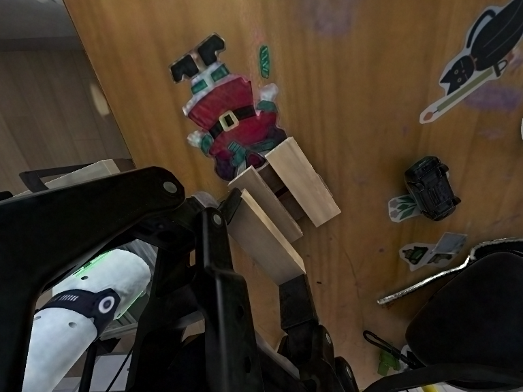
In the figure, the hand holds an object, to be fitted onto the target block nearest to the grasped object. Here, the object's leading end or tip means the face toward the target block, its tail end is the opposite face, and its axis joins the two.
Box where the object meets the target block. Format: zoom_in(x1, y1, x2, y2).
zoom_in(130, 160, 330, 360)
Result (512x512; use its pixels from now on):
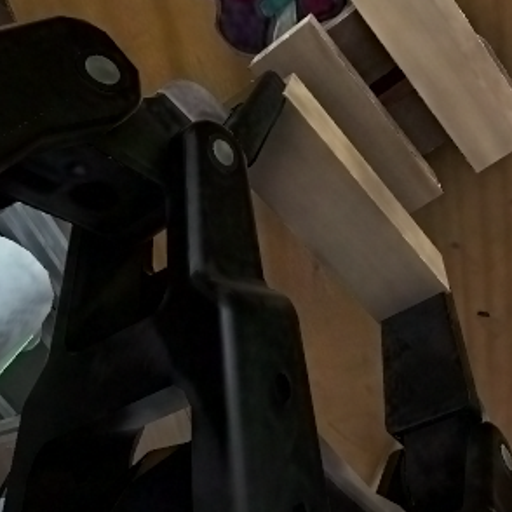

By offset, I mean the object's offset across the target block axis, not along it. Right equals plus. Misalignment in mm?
-5 mm

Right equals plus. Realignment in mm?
5 mm

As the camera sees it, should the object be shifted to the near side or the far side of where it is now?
the near side

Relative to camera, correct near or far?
Near

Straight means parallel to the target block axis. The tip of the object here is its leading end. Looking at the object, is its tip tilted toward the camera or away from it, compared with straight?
toward

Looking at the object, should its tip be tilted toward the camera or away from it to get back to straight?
away

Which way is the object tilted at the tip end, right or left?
Right

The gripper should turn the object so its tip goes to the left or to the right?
So the tip goes to the left.
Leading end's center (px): (340, 190)
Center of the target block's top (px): (351, 134)
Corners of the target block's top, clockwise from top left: (245, 67), (309, 18), (445, 193), (385, 230)
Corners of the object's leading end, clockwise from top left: (226, 119), (293, 71), (441, 254), (377, 286)
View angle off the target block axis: 25°
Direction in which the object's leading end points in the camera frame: [0.06, -0.37, 0.93]
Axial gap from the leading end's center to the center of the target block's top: 15 mm
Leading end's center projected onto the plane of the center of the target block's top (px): (339, 165)
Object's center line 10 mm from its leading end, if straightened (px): (341, 210)
